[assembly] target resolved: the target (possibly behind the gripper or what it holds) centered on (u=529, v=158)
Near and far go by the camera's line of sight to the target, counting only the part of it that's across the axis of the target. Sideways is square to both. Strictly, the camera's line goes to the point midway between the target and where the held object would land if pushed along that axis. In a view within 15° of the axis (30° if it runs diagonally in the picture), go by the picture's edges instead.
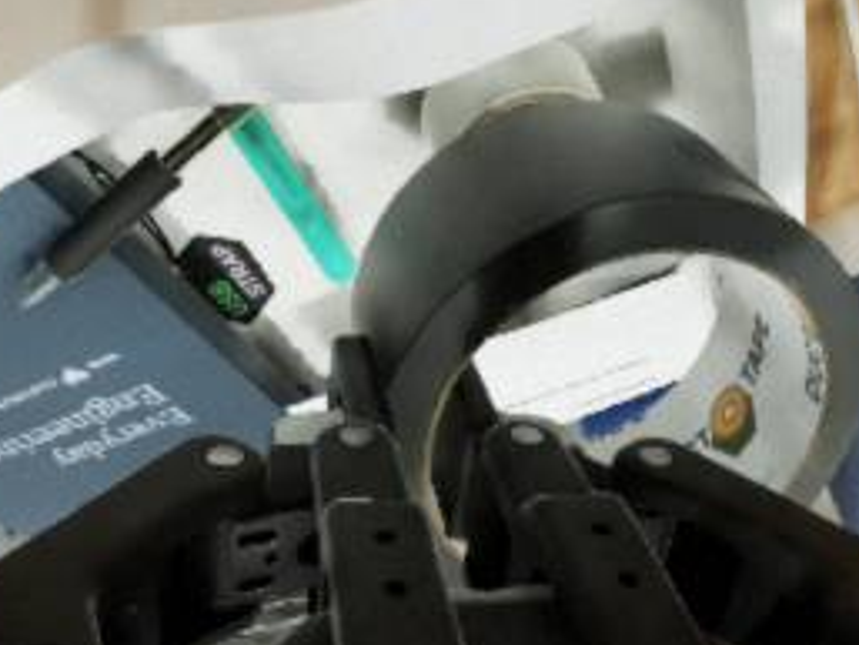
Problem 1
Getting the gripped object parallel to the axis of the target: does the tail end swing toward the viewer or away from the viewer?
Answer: away
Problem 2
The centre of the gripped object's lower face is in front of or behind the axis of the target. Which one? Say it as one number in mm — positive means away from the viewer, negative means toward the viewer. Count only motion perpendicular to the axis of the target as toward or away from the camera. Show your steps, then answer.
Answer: Leading end at (566, 307), target at (529, 158)
Gap along the axis ≈ 48.4 mm
Pushed straight on, it lands at (508, 152)
Its miss has a component of 13.4 px toward the viewer
Scale that way ≈ 2.56 px/mm
Offset = 13.4 / 2.56 = 5.2 mm
Answer: -5.2
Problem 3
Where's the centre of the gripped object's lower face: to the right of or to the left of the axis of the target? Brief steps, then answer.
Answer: Leading end at (566, 307), target at (529, 158)
Gap along the axis ≈ 48.4 mm
Pushed straight on, it lands at (508, 152)
Its miss has a component of 17.7 px to the left
Scale that way ≈ 3.86 px/mm
Offset = 17.7 / 3.86 = 4.6 mm
Answer: left
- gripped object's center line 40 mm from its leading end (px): (623, 416)
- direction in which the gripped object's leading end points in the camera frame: [-0.01, -0.54, 0.84]
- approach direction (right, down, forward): [-0.12, -0.83, 0.54]
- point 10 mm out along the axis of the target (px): (541, 187)
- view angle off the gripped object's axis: 35°
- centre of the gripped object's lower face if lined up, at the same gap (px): (589, 311)
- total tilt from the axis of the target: 25°
